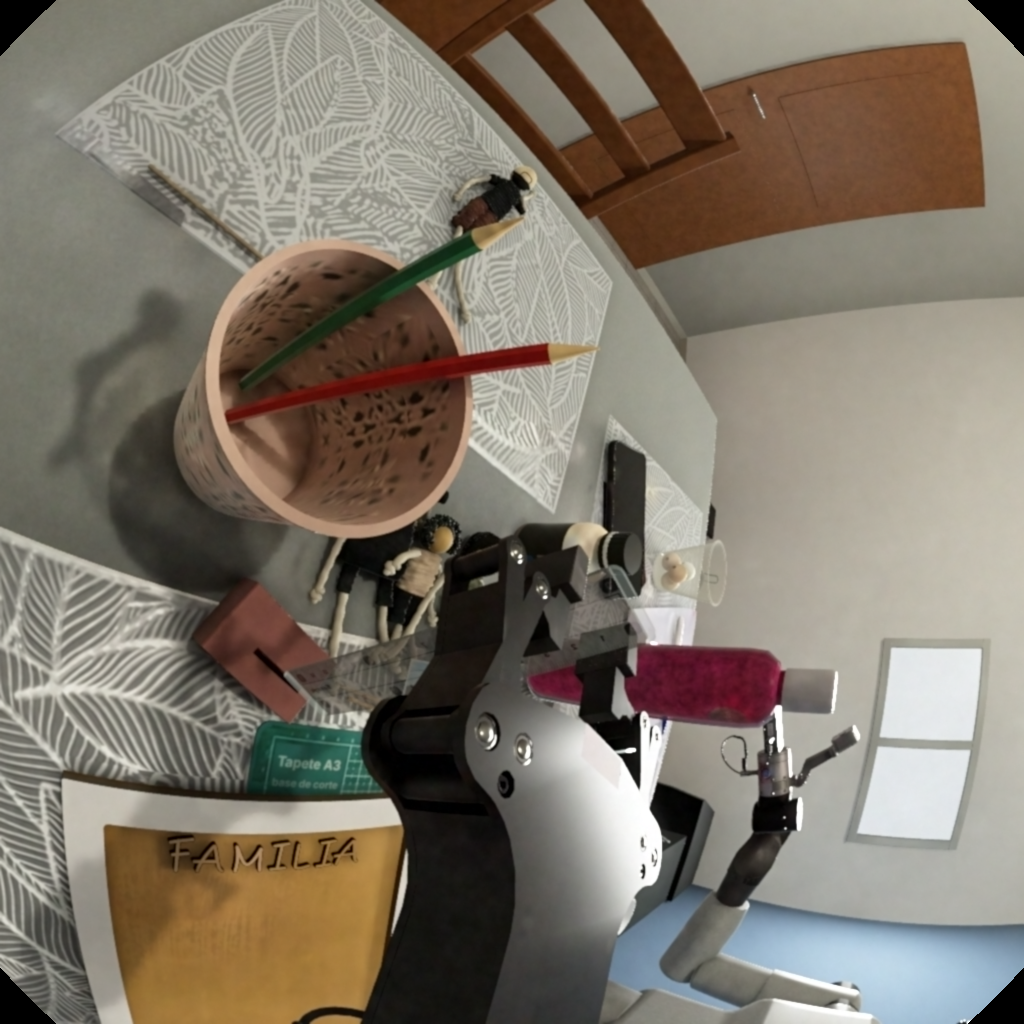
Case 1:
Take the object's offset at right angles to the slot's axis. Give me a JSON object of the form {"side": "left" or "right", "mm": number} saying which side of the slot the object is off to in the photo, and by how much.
{"side": "right", "mm": 11}
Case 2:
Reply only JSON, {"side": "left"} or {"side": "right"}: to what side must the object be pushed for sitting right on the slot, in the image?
{"side": "left"}
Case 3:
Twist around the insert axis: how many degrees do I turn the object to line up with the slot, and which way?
8°, counterclockwise
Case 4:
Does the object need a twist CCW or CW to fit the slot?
It needs an 8° twist CCW.
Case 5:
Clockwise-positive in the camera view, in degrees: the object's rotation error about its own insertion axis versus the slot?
8°
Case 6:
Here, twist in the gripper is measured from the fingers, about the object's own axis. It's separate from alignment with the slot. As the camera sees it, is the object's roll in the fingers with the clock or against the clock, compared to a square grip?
with the clock
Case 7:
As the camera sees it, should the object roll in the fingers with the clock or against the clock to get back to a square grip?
against the clock
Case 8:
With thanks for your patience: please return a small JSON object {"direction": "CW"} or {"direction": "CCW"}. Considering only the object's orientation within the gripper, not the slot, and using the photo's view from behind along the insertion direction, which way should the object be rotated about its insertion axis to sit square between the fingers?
{"direction": "CCW"}
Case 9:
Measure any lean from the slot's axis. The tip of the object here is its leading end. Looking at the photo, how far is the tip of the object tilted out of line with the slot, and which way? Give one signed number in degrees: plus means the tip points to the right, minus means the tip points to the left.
-12°
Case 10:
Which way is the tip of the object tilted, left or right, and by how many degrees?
Left, 12 degrees
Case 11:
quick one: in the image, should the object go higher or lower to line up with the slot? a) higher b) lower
a
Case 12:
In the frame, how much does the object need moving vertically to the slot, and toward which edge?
13 mm, toward the top edge
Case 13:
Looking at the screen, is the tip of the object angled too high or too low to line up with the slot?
Too low
